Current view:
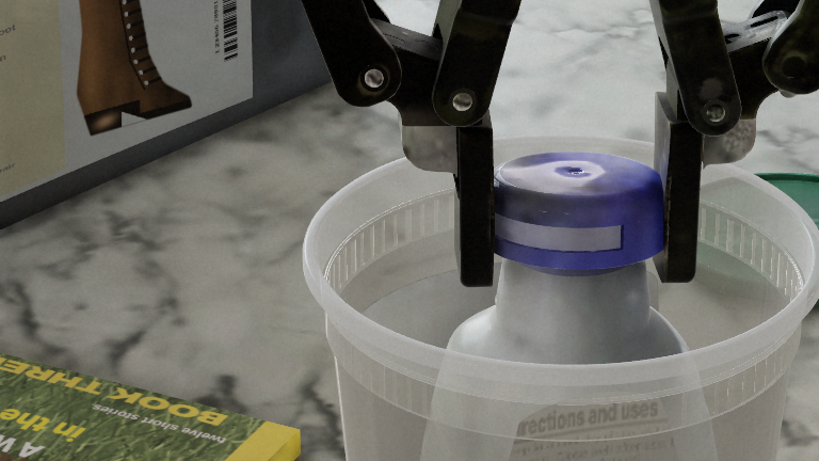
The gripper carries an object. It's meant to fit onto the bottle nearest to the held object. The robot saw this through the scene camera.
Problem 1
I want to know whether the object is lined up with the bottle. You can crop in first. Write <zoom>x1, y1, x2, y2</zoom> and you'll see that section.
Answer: <zoom>420, 120, 710, 410</zoom>
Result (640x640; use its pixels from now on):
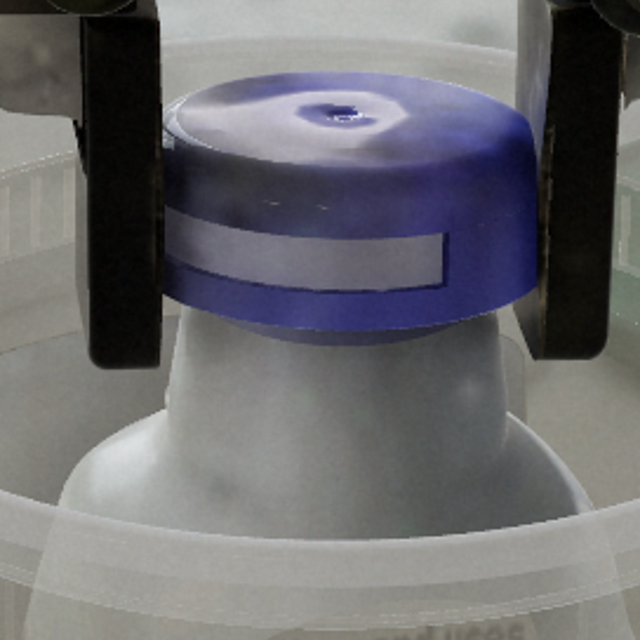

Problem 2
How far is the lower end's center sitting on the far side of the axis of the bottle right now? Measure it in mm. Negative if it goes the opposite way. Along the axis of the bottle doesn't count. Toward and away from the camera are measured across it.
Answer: -5.0

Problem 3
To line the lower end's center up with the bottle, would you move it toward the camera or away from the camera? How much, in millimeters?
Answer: away, 5.0 mm

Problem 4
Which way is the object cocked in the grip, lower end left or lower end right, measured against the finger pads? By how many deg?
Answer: left, 1 deg

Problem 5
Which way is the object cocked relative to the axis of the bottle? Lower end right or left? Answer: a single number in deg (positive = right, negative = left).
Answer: 0

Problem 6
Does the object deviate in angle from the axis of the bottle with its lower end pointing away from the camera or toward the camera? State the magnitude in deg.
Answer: toward, 9 deg

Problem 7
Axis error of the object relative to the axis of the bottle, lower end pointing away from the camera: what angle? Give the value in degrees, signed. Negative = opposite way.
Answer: -9

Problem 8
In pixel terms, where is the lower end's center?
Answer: (339, 267)

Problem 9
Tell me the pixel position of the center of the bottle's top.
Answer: (340, 276)

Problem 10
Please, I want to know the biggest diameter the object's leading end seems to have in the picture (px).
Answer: 405 px

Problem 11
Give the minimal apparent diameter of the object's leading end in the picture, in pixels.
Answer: 126 px

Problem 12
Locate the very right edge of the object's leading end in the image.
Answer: (543, 271)

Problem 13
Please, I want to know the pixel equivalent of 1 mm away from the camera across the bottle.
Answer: 4.5

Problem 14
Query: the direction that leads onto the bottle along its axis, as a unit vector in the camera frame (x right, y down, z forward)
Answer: [0.01, 0.89, 0.45]

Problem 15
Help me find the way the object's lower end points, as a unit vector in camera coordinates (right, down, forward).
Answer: [0.00, 0.95, 0.31]

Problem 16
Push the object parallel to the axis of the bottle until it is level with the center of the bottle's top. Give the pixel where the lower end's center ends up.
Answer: (339, 299)

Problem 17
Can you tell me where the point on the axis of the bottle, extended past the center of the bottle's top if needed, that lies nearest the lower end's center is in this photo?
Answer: (340, 244)
